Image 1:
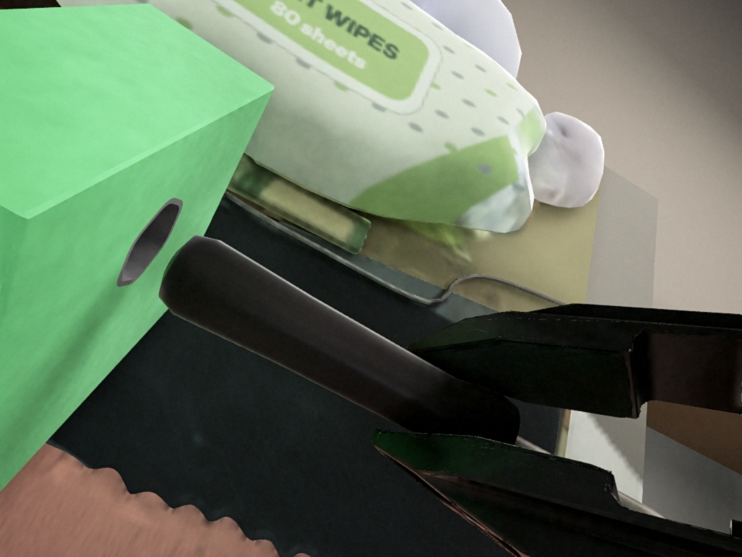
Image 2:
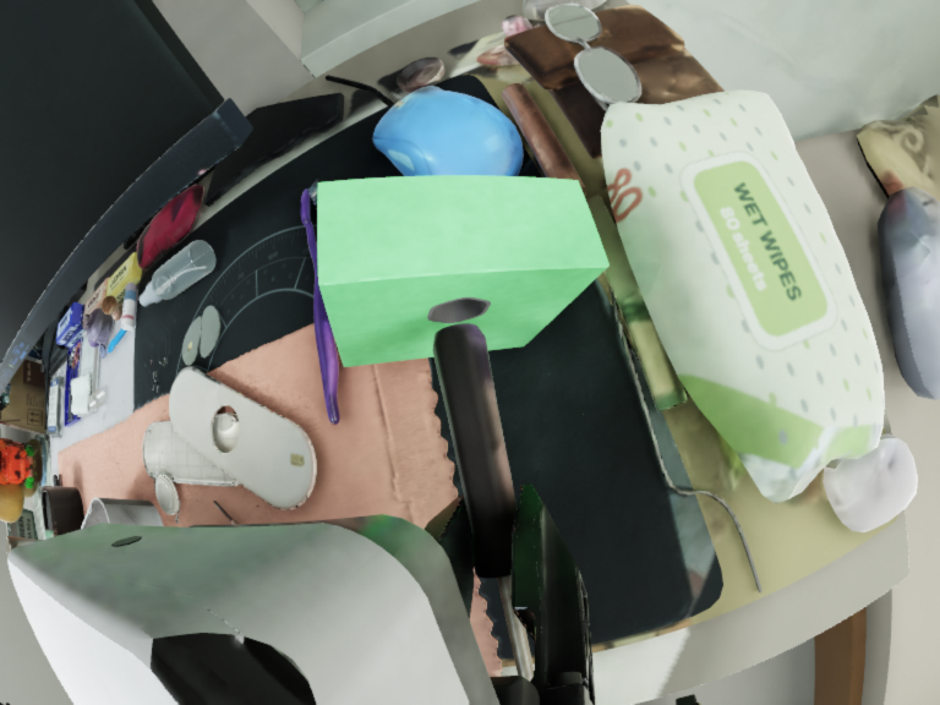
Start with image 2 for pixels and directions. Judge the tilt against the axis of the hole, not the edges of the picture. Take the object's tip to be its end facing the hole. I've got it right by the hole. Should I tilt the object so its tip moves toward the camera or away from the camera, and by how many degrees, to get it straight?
Tip toward the camera, 1.9°
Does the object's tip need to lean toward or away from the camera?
It needs to lean toward the camera.
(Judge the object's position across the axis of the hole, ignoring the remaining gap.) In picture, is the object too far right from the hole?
No
